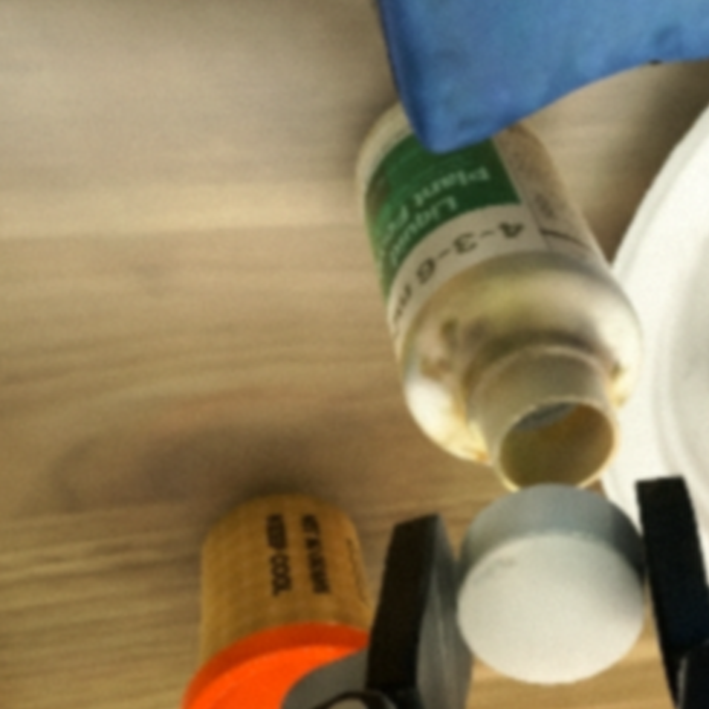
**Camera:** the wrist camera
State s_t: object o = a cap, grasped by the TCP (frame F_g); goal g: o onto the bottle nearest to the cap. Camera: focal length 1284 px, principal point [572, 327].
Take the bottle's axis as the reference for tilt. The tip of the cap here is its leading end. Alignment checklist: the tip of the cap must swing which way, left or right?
left

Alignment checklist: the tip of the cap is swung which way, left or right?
right

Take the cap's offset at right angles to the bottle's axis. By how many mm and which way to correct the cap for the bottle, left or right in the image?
6.7 mm right

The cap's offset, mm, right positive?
-6.7 mm

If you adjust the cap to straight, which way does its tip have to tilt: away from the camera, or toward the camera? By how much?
Toward the camera, 13 degrees
